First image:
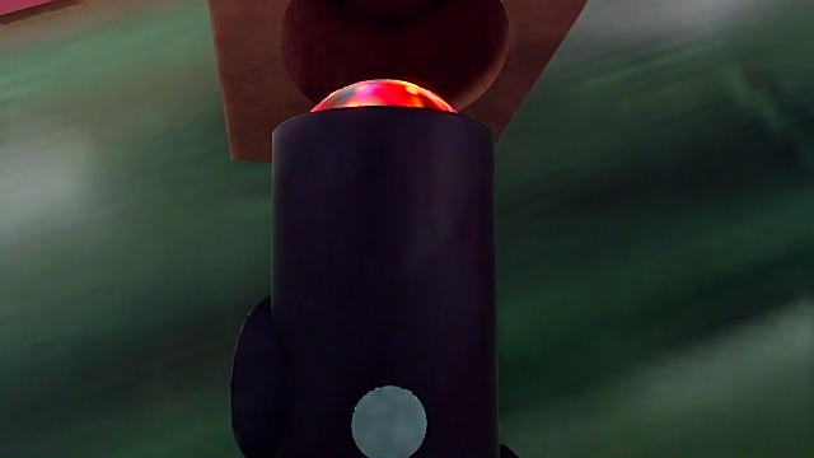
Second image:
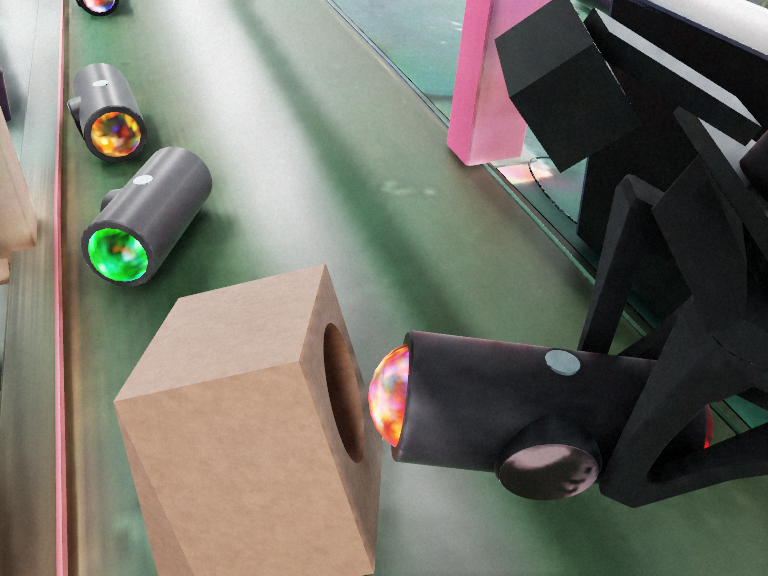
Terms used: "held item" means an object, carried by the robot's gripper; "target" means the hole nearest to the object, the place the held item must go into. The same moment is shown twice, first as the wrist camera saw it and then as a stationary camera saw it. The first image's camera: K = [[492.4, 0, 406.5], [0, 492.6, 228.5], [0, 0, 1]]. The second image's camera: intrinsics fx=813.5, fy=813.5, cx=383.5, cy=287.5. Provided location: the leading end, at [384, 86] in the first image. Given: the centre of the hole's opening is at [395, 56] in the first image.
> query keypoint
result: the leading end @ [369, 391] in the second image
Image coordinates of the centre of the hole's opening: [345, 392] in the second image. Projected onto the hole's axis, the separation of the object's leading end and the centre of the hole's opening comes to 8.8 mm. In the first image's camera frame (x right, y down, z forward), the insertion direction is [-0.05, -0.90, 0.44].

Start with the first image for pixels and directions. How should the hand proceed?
Swing the object's tail end 2° to the right and 23° toward the viewer, pivoting on its leading end. Shift the object 2.7 mm to the right. Then push it straight in.
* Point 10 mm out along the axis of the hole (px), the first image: [397, 92]
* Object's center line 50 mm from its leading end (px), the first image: [385, 333]
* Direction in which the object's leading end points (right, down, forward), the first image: [-0.01, -1.00, 0.05]
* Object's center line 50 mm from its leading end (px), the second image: [515, 408]
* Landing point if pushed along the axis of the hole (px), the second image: [344, 396]
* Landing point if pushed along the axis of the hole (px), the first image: [382, 54]
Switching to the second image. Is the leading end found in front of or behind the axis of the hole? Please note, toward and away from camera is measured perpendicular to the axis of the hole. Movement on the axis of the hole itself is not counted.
In front
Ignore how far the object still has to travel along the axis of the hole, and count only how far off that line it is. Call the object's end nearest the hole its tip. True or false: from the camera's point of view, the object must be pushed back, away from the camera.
True
